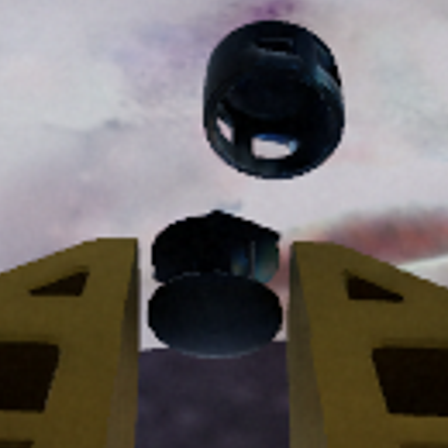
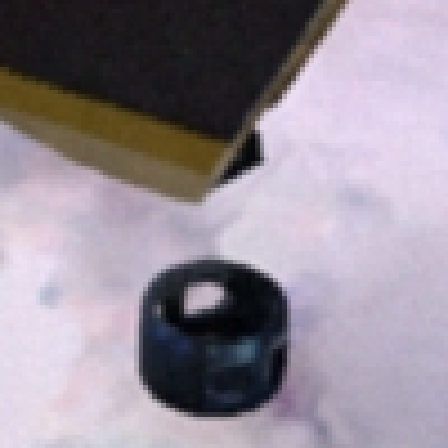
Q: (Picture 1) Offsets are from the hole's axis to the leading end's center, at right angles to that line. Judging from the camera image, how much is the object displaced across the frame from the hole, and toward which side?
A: 6.2 mm toward the left
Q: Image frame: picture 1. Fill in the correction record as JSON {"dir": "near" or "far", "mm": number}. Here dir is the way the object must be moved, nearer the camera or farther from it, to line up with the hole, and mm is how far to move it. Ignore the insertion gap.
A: {"dir": "near", "mm": 4.9}
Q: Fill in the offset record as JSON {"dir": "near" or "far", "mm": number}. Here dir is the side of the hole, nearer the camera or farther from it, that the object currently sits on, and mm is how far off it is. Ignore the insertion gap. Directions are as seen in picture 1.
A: {"dir": "far", "mm": 4.9}
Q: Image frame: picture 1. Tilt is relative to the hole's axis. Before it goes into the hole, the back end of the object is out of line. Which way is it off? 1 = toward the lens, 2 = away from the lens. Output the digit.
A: 2
